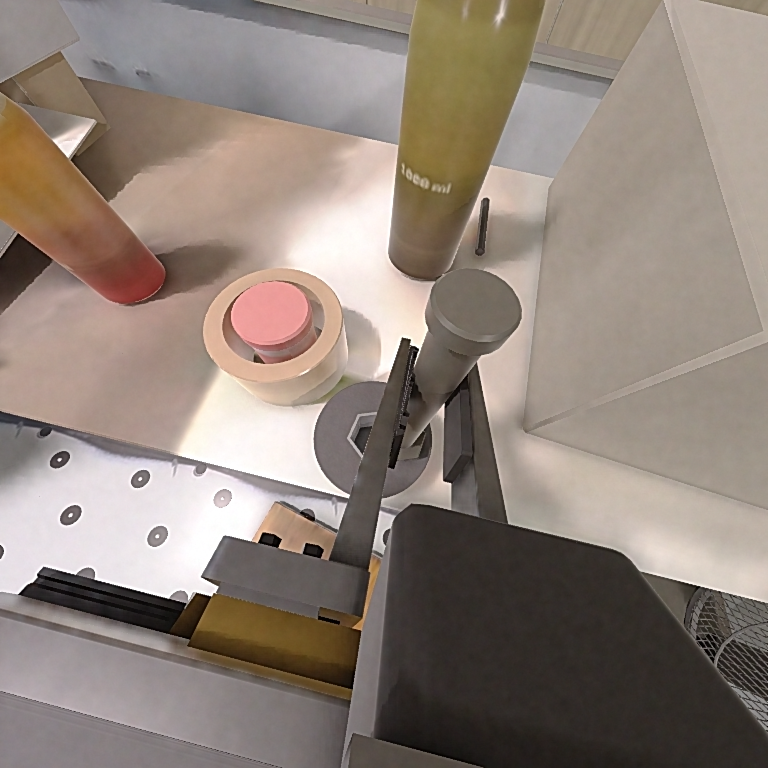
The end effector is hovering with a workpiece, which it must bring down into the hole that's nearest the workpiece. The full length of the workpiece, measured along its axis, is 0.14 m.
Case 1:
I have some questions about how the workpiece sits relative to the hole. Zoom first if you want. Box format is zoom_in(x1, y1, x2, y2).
zoom_in(270, 320, 460, 510)
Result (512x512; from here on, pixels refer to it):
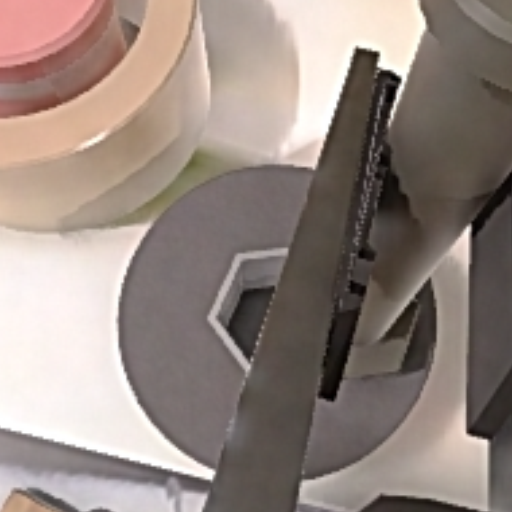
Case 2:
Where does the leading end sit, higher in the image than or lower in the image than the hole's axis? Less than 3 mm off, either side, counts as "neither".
Lower
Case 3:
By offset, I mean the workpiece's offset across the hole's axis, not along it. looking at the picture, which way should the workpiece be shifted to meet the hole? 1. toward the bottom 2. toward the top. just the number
2
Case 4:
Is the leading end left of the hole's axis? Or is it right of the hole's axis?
Right
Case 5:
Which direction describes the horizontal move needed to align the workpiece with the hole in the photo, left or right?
Left
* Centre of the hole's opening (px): (279, 309)
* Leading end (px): (353, 319)
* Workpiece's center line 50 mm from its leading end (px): (388, 261)
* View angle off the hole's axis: 13.1°
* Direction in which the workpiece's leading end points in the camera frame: [-0.08, 0.42, 0.91]
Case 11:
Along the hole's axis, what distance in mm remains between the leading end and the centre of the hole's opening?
Can't tell exactly from nearly end-on: probably 4 to 25 mm. A look from the side would settle it.
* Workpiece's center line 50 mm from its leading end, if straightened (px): (385, 265)
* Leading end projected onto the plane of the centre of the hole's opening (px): (348, 327)
